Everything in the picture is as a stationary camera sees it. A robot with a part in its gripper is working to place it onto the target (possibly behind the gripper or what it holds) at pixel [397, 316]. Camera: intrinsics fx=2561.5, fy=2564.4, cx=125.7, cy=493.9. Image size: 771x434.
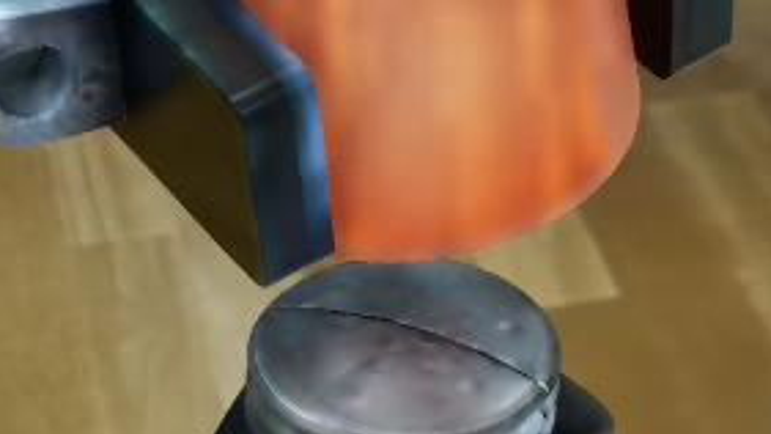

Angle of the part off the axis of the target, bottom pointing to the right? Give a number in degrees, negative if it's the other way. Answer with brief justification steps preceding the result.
Bottom at [414, 116]
10 mm back along its center line: [405, 28]
If it were straight, that would be at [414, 20]
The difference has a component of 9.5 px to the left
At about 11.25 px/mm, that's 9.5 / 11.25 = 0.8 mm
Its tail end leans asin(0.8 / 10) = 5° that way, so its bottom points to the right
Answer: 5
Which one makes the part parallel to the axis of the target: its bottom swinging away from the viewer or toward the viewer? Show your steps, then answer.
Bottom at [414, 116]
10 mm back along its center line: [405, 28]
If it were straight, that would be at [414, 20]
The difference has a component of 7.2 px toward the viewer
At about 5.6 px/mm, that's 7.2 / 5.6 = 1.3 mm
Its tail end leans asin(1.3 / 10) = 7° that way, so its bottom points away from the viewer
Answer: Toward
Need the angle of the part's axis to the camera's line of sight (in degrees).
51 degrees
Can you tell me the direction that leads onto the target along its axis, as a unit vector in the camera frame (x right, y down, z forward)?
[0.07, 0.77, 0.64]
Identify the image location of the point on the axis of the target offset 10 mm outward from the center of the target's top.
[397, 231]
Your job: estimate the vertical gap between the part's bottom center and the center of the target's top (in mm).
23.4 mm
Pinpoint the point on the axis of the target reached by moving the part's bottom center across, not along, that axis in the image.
[397, 110]
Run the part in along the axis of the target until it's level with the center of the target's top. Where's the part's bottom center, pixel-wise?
[412, 322]
